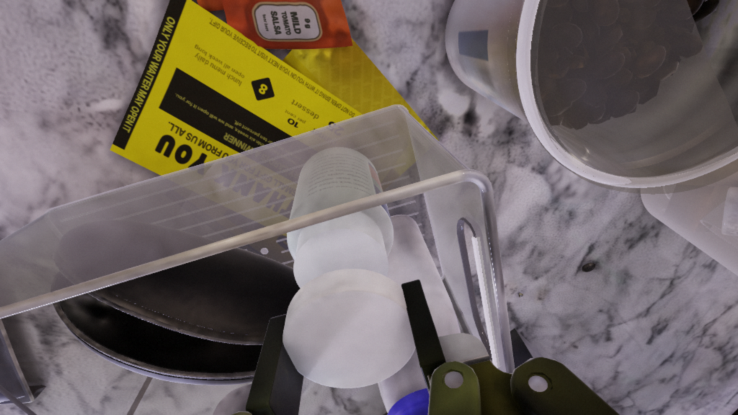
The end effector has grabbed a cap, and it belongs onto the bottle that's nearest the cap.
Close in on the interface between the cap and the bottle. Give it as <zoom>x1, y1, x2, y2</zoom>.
<zoom>200, 150, 450, 400</zoom>
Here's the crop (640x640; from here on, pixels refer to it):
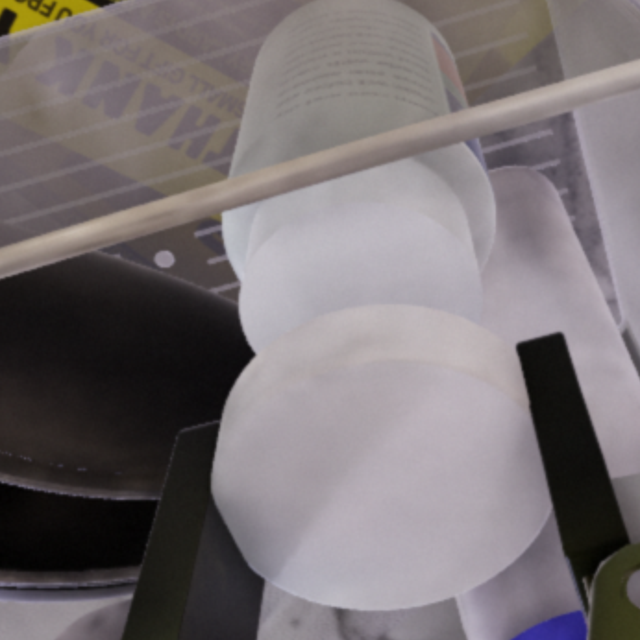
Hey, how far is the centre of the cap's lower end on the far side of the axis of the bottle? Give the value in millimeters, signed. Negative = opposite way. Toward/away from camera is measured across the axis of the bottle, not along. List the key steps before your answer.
Leading end at [384, 436], bottle at [362, 308]
Gap along the axis ≈ 25.1 mm
Pushed straight on, it lands at [379, 329]
Its miss has a component of 21.6 px farther from the camera
Scale that way ≈ 4.85 px/mm
Offset = 21.6 / 4.85 = 4.5 mm
=> +4.5
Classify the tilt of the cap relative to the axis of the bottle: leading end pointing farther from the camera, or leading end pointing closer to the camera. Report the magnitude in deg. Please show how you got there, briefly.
If it were straight, the cap would be seen about 44° from end-on
It's seen about 43° from end-on
Its rear end leans 44 - 43 = 1° closer to the camera, so its leading end points farther from the camera
=> farther, 1 degree
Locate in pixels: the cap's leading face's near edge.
[381, 302]
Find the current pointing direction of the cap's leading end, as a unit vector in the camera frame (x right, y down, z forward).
[-0.08, -0.43, 0.90]
